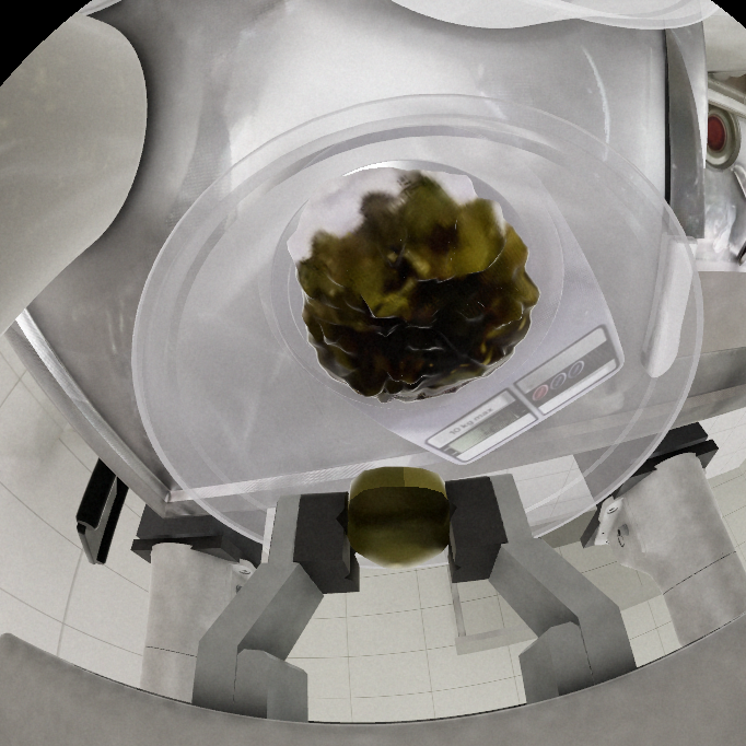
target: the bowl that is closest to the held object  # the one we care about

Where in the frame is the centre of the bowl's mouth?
(445, 454)

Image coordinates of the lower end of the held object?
(396, 504)

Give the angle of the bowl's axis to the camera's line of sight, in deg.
52°

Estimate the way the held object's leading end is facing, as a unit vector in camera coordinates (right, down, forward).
[-0.06, -0.61, 0.79]

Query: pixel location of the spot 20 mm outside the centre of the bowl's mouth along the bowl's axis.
(460, 523)

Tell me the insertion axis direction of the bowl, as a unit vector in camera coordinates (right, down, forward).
[-0.10, -0.71, 0.70]

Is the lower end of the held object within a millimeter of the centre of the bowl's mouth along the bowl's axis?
no

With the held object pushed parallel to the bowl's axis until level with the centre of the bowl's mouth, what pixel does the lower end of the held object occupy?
(391, 456)

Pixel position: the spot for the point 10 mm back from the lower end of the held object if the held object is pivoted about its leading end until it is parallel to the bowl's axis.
(400, 544)

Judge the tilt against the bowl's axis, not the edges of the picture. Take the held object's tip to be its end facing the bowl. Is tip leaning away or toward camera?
away

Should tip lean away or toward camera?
toward

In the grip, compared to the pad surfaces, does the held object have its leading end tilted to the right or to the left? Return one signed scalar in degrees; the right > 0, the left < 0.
0

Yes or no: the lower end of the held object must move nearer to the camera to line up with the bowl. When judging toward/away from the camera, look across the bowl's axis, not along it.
no
